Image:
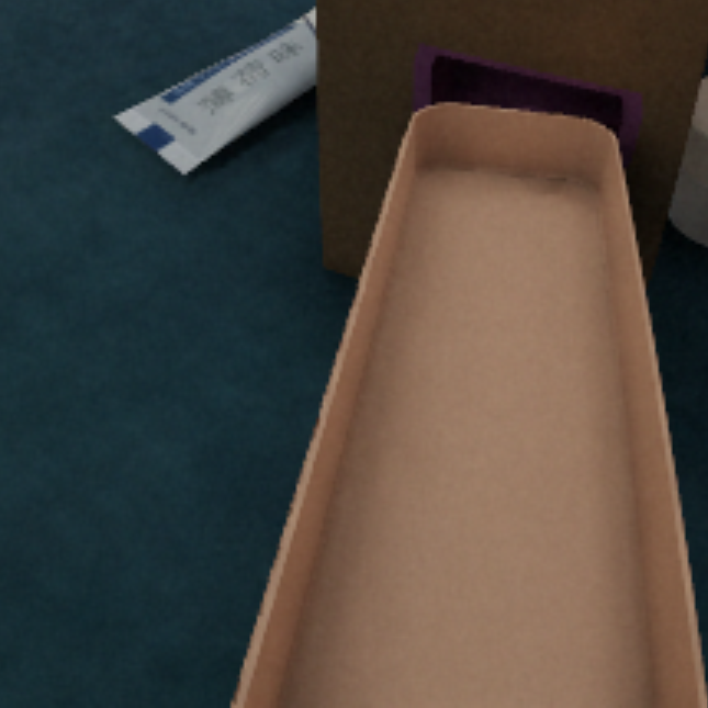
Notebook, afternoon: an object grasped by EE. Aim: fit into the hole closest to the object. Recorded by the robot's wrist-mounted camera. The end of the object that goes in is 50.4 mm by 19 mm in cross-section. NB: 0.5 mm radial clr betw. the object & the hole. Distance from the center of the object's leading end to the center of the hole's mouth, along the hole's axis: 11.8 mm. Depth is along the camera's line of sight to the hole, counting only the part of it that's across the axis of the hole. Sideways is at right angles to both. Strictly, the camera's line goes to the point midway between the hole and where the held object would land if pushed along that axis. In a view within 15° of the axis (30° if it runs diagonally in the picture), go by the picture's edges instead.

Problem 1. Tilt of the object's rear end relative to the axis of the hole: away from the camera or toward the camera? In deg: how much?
toward, 10°
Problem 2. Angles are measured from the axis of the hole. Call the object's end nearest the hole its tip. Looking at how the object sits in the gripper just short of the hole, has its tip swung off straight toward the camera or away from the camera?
Its tip has swung 10° away from the camera.
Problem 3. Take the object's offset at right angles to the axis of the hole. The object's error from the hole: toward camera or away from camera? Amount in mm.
Away from camera, 1.8 mm.
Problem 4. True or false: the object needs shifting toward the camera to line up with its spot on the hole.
True
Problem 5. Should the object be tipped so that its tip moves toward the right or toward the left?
Its tip should move toward the right.
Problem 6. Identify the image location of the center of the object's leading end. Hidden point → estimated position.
(511, 139)
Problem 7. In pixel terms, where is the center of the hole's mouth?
(522, 108)
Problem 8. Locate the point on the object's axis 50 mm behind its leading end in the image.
(504, 263)
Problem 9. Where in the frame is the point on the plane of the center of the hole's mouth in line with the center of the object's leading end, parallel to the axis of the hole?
(524, 115)
